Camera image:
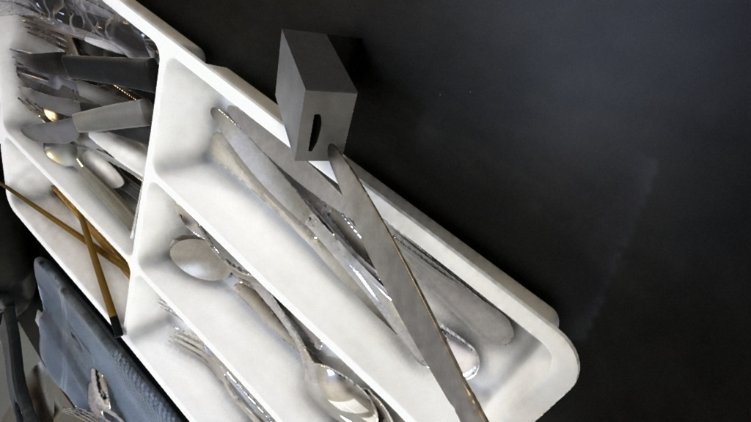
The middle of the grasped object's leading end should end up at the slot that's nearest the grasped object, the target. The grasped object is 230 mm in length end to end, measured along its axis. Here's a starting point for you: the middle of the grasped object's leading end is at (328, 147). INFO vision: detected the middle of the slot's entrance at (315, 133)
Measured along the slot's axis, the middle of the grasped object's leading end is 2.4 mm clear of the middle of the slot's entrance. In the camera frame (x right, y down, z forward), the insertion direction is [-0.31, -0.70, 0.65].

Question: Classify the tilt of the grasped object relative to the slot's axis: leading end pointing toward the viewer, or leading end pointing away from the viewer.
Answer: Away
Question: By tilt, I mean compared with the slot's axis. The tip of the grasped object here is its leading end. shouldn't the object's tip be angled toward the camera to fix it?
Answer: yes
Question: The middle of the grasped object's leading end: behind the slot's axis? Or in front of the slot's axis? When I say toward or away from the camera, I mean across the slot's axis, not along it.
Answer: Behind
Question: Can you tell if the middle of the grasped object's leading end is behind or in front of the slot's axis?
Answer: Behind
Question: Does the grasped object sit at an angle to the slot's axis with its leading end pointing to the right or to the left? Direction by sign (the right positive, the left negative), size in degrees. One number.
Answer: -5
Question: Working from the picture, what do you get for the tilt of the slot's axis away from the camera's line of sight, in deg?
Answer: 37
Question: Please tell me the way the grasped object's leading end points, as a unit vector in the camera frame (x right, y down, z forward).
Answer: [-0.37, -0.65, 0.66]
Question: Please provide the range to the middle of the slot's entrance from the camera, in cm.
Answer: 18.2 cm
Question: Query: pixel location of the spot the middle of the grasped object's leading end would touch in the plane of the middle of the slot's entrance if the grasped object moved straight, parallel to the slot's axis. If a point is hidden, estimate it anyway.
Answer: (327, 143)
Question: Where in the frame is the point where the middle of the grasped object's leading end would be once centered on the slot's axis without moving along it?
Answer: (316, 136)
